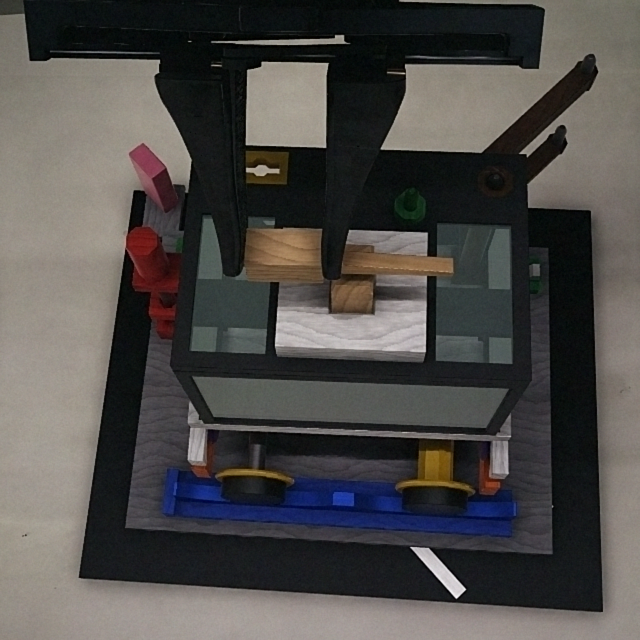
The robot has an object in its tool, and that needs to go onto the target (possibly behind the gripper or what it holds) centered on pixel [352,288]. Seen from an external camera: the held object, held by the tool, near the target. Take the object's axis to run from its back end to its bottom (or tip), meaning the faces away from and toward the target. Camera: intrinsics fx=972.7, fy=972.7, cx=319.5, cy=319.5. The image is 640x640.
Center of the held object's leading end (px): (350, 266)
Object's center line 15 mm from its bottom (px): (351, 251)
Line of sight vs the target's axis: 21°
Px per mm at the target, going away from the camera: 2.3
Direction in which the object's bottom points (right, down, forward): [0.02, 0.31, 0.95]
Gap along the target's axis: 3.16 cm
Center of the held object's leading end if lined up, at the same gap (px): (352, 257)
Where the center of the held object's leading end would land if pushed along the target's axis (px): (350, 296)
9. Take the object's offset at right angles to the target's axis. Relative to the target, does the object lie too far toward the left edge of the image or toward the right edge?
It lies too far toward the left edge.
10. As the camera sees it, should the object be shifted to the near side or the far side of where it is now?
the far side
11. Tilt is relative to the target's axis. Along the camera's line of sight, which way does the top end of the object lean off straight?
Toward the camera
